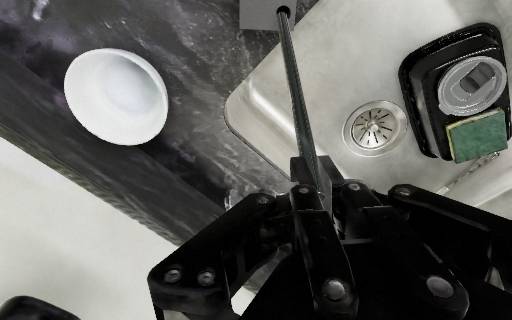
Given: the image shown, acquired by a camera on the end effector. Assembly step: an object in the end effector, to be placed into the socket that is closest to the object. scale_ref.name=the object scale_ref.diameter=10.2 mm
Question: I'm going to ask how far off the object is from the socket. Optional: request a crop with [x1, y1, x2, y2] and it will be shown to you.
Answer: [240, 0, 340, 100]
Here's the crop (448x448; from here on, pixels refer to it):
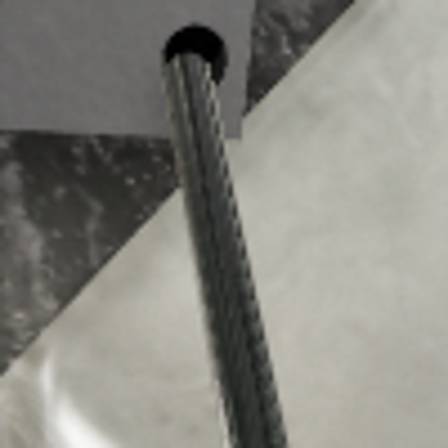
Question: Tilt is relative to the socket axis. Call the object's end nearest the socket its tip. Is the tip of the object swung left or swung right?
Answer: It's swung left.
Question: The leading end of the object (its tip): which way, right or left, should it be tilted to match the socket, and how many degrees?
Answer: Right, 5°
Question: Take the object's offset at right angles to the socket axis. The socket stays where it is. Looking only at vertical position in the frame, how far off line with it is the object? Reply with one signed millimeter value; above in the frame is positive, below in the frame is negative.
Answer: -3 mm
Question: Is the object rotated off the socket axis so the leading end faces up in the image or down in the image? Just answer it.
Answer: up
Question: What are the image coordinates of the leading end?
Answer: (186, 76)
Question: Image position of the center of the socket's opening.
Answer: (194, 61)
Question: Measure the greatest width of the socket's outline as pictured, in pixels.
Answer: 72 px
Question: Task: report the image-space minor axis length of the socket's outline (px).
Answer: 65 px
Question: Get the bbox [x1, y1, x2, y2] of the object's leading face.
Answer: [163, 53, 209, 100]
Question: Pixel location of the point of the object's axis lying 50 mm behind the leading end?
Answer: (208, 192)
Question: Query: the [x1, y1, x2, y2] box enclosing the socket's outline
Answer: [161, 24, 227, 96]
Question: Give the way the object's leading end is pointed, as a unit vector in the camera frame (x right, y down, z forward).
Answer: [-0.03, -0.75, 0.66]
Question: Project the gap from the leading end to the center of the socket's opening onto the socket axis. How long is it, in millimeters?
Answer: Can't tell exactly from nearly end-on: probably 0 to 13 mm. A look from the side would help.
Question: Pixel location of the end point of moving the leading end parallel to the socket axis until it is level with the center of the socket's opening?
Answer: (186, 74)
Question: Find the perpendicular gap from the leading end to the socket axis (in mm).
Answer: 3 mm
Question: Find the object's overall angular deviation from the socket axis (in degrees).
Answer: 17 degrees
